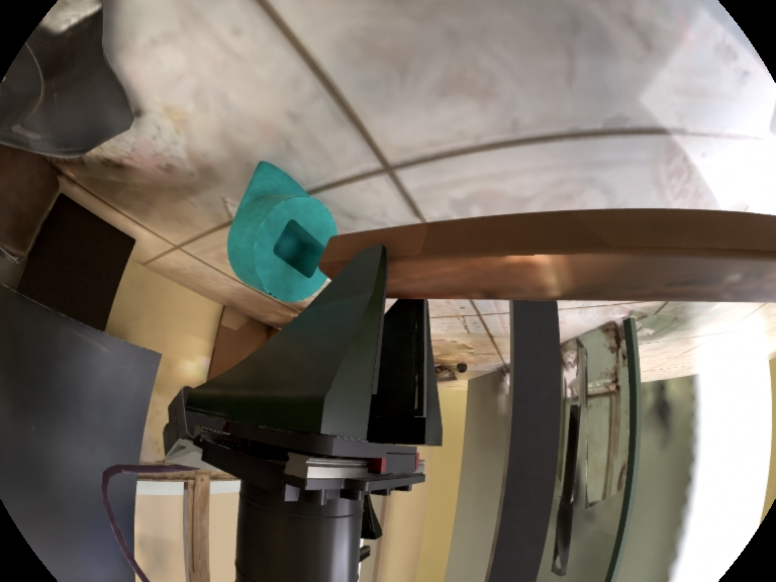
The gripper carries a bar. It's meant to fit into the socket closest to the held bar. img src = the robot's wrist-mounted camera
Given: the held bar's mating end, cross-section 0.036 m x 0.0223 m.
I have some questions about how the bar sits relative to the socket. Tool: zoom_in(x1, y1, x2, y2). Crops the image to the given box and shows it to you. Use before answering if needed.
zoom_in(170, 100, 630, 560)
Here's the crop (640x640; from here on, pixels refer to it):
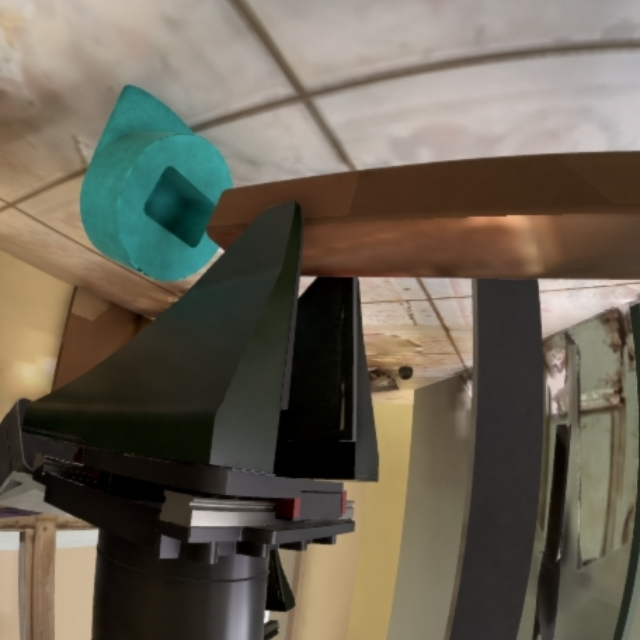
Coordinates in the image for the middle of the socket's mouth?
[182, 208]
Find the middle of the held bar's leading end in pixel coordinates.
[241, 234]
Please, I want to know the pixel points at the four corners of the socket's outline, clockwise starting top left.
[168, 162], [218, 207], [195, 250], [140, 211]
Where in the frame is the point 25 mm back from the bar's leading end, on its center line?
[291, 231]
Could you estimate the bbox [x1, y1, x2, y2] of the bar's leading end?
[203, 186, 273, 278]
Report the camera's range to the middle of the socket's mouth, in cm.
18.4 cm
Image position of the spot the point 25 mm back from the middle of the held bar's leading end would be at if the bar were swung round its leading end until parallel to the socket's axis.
[290, 247]
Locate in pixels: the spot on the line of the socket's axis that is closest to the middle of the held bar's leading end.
[225, 219]
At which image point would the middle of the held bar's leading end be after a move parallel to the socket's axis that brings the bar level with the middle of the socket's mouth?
[198, 222]
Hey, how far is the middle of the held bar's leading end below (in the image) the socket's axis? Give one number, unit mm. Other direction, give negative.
4.2
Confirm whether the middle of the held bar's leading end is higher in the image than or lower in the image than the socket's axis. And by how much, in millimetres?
4.2 mm lower
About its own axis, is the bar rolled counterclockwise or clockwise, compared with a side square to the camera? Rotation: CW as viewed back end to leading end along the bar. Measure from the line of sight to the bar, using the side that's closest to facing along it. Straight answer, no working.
clockwise
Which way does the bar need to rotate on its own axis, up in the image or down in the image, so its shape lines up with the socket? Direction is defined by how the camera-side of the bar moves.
down
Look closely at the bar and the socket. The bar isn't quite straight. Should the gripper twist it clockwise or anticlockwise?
anticlockwise
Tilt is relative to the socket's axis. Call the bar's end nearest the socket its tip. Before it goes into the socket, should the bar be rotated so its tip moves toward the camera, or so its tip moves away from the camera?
It should be rotated so its tip moves toward the camera.
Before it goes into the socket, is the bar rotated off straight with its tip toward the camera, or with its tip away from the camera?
It's rotated with its tip away from the camera.
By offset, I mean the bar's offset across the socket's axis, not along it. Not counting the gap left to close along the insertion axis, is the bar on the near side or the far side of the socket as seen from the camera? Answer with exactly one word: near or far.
far
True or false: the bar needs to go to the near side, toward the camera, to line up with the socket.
True
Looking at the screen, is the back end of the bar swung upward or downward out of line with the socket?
upward
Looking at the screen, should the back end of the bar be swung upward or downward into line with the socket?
downward
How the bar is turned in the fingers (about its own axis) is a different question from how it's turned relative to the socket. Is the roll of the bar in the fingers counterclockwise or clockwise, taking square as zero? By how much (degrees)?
1.2 deg clockwise
